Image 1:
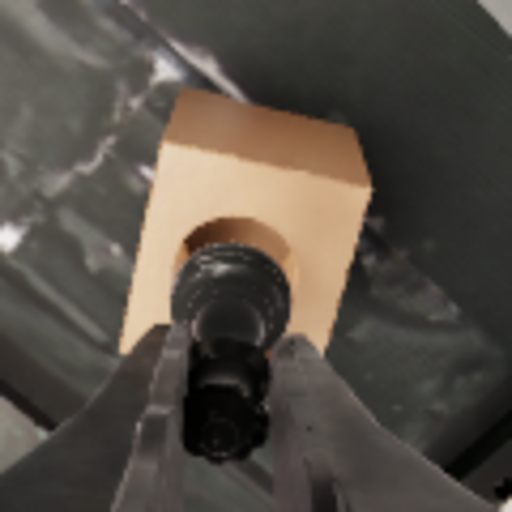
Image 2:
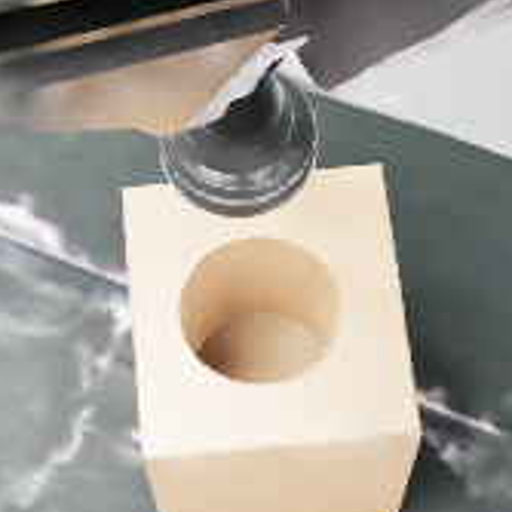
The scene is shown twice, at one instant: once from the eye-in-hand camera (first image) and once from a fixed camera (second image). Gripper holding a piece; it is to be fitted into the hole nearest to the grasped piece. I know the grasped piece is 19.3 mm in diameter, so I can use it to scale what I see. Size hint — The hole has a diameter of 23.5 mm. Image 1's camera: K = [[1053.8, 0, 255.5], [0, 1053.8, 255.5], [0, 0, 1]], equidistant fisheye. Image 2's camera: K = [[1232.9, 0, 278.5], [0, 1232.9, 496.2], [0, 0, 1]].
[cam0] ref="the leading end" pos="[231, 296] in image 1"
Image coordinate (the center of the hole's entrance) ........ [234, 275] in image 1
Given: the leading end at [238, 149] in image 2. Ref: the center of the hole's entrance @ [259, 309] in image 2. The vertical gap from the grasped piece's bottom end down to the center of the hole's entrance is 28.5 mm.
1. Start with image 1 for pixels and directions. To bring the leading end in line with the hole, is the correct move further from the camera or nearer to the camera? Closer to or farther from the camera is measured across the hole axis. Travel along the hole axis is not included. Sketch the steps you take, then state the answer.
Image 1: leading end at [231, 296], hole at [234, 275]
Image 2: leading end at [238, 149], hole at [259, 309]
Let g be the gap along the axis, d the offset away from image 1's camera, and s the offset to the right in image 1
s ≈ -0.3 mm
In image 1 it looks 3.4 mm out along the axis: 0.38 g + 0.93 d = 3.4
In image 2 it looks 19.6 mm out along the axis: 0.45 g - 0.87 d + 0.19 s = 19.6
Solving: g = 28.4 mm, d = -7.9 mm
Answer: further
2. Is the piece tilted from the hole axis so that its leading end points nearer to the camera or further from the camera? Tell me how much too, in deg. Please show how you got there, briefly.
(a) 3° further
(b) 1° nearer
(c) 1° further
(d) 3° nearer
Leading end at [231, 296]
30 mm back along its center line: [223, 397]
If it were straight, that would be at [224, 386]
The difference has a component of 11.6 px further from the camera
At about 6.61 px/mm, that's 11.6 / 6.61 = 1.8 mm
Its back end leans asin(1.8 / 30) = 3° that way, so its leading end points nearer to the camera
Answer: d
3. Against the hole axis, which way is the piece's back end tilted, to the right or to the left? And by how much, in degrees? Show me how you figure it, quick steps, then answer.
Leading end at [231, 296]
30 mm back along its center line: [223, 397]
If it were straight, that would be at [224, 386]
The difference has a component of 0.3 px to the left
At about 7.53 px/mm, that's 0.3 / 7.53 = 0.0 mm
Its back end leans asin(0.0 / 30) = 0° that way
Answer: 0°
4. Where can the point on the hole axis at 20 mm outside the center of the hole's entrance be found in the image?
[231, 320]
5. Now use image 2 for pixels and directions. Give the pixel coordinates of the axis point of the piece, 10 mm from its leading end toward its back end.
[237, 104]
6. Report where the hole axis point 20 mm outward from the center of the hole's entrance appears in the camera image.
[257, 239]
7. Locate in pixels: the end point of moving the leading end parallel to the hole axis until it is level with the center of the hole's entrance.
[244, 262]
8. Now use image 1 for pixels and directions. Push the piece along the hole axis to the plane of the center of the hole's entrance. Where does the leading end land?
[236, 235]
